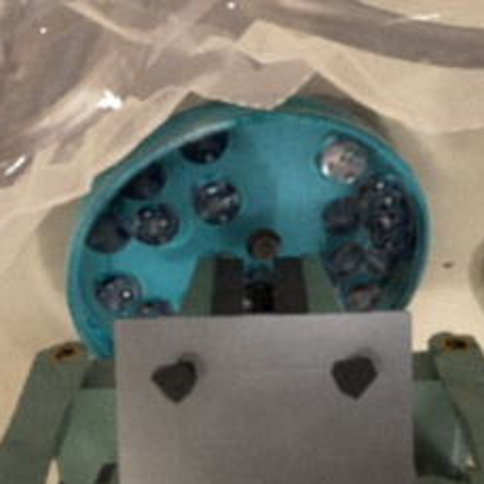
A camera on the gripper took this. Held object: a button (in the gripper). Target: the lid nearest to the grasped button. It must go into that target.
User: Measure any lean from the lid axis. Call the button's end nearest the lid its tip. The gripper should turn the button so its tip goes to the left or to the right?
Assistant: So the tip goes to the left.

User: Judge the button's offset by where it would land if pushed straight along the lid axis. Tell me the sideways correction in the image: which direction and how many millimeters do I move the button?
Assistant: Right, 1 mm

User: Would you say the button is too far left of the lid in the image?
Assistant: Yes

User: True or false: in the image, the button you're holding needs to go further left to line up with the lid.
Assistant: False

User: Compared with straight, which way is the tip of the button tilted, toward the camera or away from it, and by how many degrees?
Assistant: Away from the camera, 13°

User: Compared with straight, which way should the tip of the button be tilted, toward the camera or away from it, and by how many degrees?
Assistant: Toward the camera, 13°
